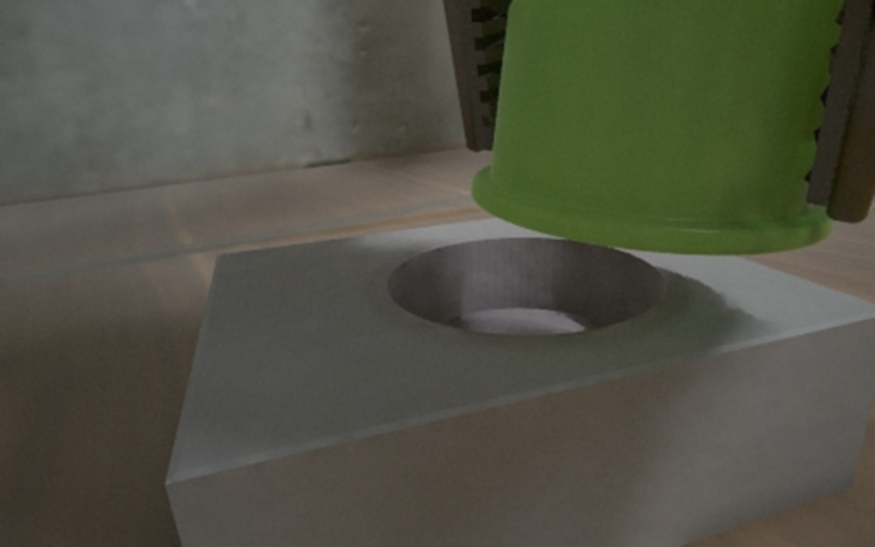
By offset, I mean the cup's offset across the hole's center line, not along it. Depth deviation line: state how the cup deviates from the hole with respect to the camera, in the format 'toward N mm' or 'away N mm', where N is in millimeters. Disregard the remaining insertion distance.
toward 14.8 mm

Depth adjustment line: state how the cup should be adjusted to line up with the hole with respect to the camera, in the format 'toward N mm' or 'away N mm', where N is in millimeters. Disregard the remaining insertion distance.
away 14.8 mm

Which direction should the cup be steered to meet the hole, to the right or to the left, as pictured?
It should be steered to the left.

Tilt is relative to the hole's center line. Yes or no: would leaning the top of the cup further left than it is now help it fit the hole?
yes

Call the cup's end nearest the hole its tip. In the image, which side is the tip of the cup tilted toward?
Left

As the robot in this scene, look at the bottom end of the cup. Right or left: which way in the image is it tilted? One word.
left
